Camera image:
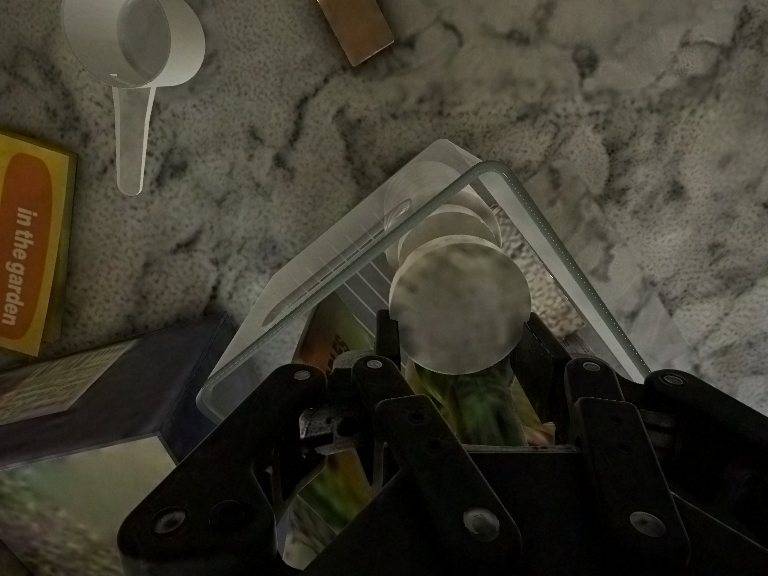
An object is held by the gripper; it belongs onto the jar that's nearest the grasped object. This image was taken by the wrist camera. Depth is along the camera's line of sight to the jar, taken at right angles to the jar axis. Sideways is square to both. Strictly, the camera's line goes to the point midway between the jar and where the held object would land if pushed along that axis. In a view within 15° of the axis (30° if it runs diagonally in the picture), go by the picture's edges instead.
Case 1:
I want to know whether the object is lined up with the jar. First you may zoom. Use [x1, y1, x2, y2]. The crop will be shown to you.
[330, 170, 560, 400]
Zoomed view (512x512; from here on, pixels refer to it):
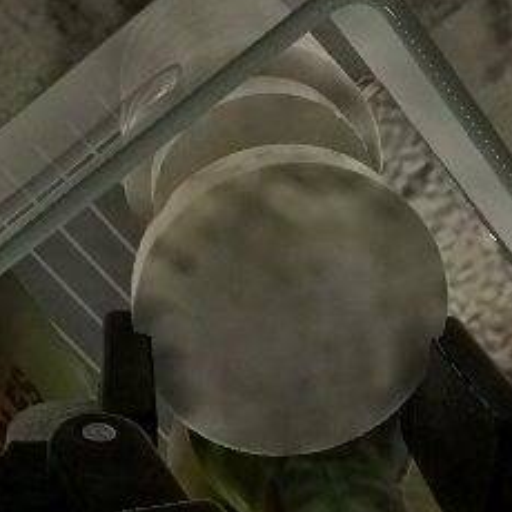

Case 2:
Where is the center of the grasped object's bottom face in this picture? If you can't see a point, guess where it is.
x=277, y=286

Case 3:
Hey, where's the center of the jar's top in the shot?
x=265, y=202

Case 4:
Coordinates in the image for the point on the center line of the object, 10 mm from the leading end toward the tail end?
x=287, y=308

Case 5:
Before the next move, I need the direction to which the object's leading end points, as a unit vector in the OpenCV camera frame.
[-0.01, -0.30, 0.95]

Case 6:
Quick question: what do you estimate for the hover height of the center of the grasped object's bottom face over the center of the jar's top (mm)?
29 mm

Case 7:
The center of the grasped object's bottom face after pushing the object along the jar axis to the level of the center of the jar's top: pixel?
x=254, y=220

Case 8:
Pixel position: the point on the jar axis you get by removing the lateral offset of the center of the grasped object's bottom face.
x=290, y=265

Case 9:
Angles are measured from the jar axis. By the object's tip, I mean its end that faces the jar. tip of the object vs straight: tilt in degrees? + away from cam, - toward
+5.5°

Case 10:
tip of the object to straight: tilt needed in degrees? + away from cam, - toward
-5.5°

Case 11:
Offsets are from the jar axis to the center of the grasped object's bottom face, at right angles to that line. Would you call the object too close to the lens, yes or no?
No

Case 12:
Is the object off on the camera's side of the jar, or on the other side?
the other side

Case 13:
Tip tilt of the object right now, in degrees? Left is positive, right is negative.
+2.3°

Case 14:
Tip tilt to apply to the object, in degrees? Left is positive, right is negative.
-2.3°
